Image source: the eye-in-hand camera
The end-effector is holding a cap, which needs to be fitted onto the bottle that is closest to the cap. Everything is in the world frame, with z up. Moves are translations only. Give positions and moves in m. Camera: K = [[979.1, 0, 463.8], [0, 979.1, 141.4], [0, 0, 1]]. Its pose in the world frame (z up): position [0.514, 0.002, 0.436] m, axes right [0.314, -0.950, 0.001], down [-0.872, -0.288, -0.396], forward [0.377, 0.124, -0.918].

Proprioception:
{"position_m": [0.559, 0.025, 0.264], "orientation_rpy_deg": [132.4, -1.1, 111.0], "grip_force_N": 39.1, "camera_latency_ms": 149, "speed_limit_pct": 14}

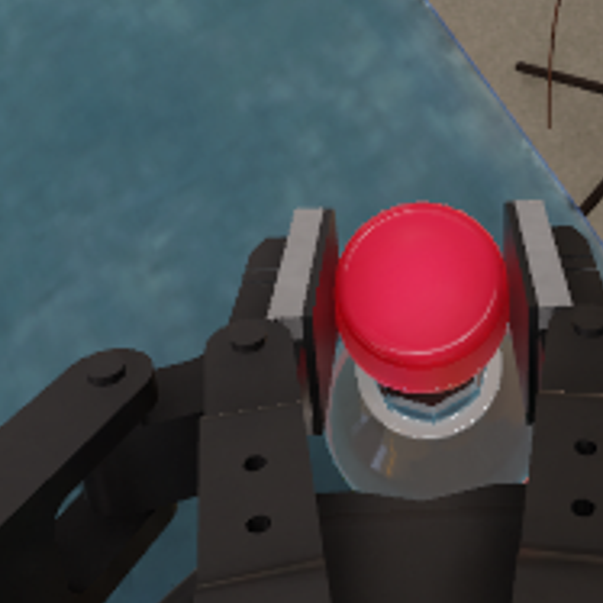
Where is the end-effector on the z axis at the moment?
0.264 m

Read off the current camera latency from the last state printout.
149 ms

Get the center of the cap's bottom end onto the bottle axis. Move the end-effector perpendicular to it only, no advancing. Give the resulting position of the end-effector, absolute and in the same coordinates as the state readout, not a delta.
[0.556, 0.024, 0.264]
